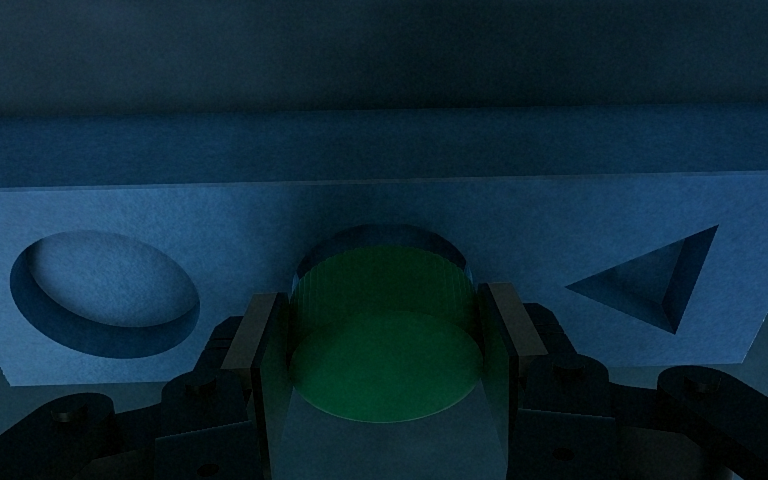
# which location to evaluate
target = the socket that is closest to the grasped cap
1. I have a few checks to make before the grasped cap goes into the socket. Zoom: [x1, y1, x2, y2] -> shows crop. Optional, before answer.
[210, 90, 540, 420]
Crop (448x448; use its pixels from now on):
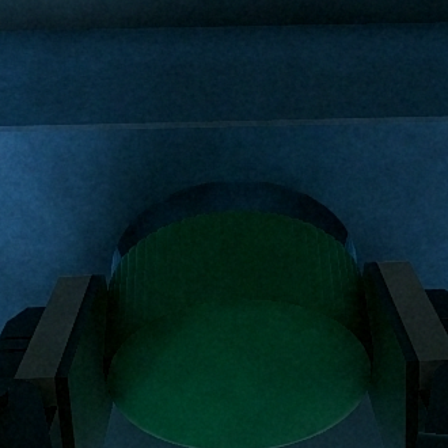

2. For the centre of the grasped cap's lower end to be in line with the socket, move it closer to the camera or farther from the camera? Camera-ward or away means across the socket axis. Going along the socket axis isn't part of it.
Farther

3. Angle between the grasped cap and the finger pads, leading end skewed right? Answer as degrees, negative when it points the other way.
0

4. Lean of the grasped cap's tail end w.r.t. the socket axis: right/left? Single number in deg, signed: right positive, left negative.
0

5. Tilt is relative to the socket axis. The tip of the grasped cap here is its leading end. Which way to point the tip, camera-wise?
Away from the camera.
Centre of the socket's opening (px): (234,274)
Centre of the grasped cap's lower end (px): (235,298)
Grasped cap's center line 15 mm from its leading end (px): (239,375)
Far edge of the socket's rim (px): (239,354)
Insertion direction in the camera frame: [-0.04, -0.65, 0.76]
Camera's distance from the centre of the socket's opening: 17.1 cm
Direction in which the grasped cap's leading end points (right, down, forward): [-0.04, -0.71, 0.70]
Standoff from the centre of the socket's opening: 10.0 mm
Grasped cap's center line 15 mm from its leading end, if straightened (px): (240,370)
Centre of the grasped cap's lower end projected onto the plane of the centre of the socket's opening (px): (233,256)
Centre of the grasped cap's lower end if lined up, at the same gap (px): (236,316)
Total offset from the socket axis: 4.3 mm
